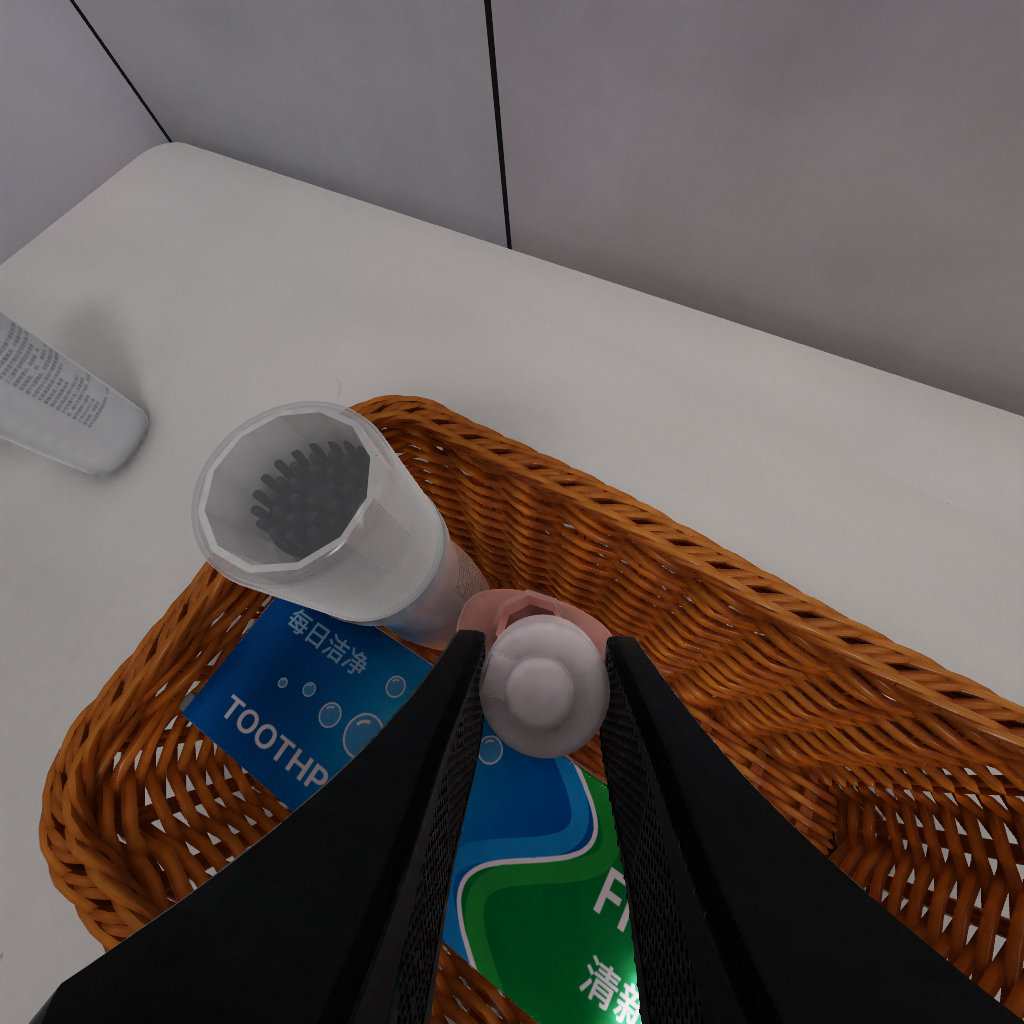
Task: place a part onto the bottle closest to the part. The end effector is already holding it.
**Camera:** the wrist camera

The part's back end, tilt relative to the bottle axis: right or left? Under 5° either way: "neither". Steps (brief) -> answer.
Bottom at [543, 671]
10 mm back along its center line: [543, 683]
If it were straight, that would be at [542, 670]
The difference has a component of 0.6 px right
At about 4.96 px/mm, that's 0.6 / 4.96 = 0.1 mm
Its back end leans asin(0.1 / 10) = 1° that way, so its bottom points left
So: neither
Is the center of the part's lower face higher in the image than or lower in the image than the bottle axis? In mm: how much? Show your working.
Bottom at [543, 671], bottle at [531, 630]
Gap along the axis ≈ 5.6 mm
Pushed straight on, it lands at [544, 672]
Its miss has a component of 41.3 px down in the image
Scale that way ≈ 4.36 px/mm
Offset = 41.3 / 4.36 = 9.5 mm
So: lower, 9.5 mm
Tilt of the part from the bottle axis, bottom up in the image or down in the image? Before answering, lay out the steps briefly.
Bottom at [543, 671]
10 mm back along its center line: [543, 683]
If it were straight, that would be at [542, 670]
The difference has a component of 13.0 px down in the image
At about 5.31 px/mm, that's 13.0 / 5.31 = 2.4 mm
Its back end leans asin(2.4 / 10) = 14° that way, so its bottom points up in the image
So: up
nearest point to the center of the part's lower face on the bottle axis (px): [530, 628]
